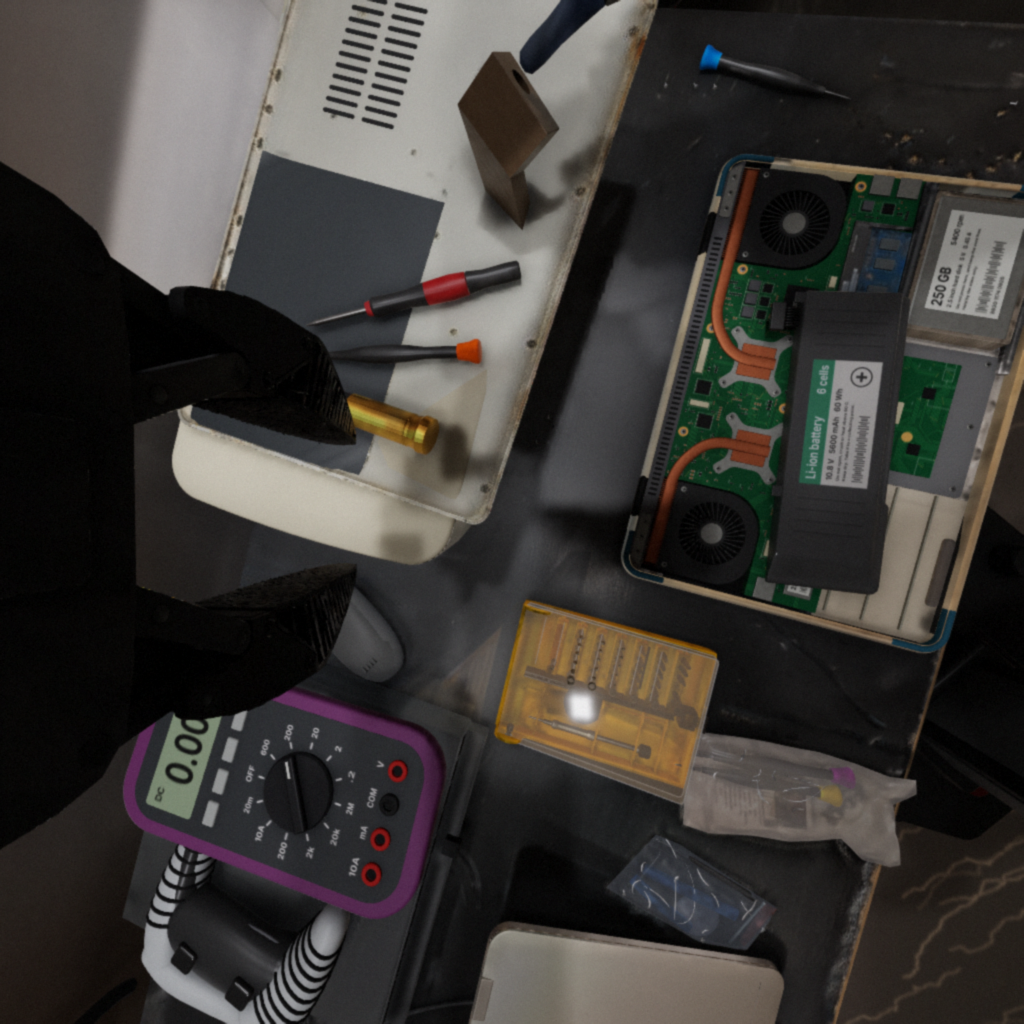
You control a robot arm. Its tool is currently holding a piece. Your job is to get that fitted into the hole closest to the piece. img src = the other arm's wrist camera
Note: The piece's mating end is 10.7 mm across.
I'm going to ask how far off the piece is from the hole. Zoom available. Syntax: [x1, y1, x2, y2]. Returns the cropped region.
[470, 0, 630, 160]
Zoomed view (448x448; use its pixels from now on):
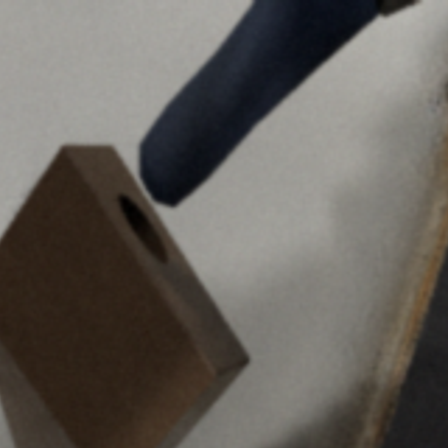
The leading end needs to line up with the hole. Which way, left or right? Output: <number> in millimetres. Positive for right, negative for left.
3.2
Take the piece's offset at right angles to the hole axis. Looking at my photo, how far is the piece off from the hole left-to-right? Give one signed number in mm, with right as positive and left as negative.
-3.2 mm
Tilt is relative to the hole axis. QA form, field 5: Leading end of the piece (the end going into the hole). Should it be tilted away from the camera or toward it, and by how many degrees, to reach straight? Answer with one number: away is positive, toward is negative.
7°
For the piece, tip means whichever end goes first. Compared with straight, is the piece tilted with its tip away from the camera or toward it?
It's tilted with its tip toward the camera.
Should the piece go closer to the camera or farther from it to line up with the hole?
Farther
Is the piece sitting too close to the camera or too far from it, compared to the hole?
Too close
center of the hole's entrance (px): [143, 229]
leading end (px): [146, 187]
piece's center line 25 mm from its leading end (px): [276, 44]
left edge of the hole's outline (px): [119, 194]
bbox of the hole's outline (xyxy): [118, 194, 168, 263]
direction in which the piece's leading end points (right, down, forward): [-0.77, 0.37, 0.51]
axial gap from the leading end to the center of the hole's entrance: 5.7 mm
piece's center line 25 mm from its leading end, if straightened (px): [264, 26]
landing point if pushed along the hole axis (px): [122, 220]
